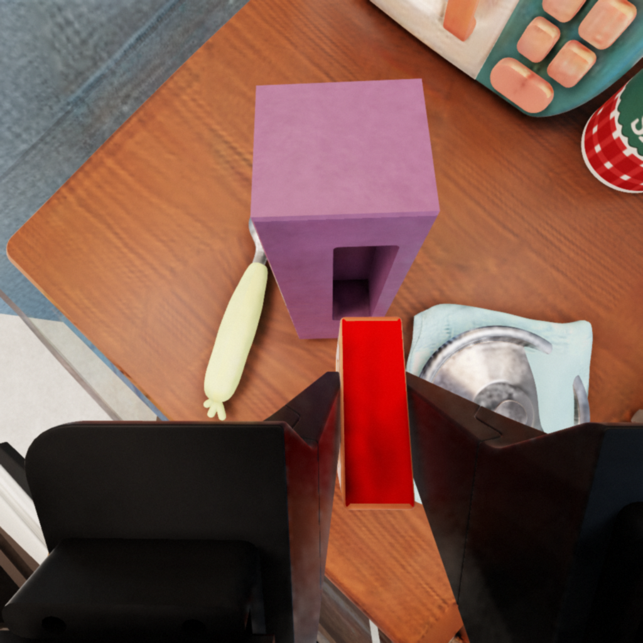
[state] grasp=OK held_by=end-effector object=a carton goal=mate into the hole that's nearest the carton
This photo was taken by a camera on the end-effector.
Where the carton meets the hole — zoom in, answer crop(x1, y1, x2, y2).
crop(190, 160, 530, 500)
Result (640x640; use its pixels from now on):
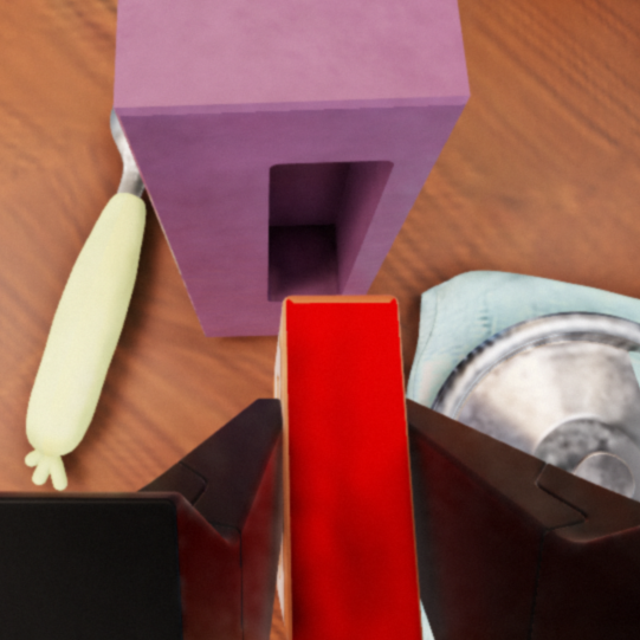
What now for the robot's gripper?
Shift the carton 4.5 mm to the near side. Then slide it straight in.
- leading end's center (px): (319, 346)
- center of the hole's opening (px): (314, 250)
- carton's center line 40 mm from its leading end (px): (326, 558)
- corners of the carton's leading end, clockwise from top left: (282, 292), (399, 292), (340, 377), (272, 377)
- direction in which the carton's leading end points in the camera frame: [0.00, -0.96, 0.29]
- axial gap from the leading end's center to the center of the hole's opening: 19.1 mm
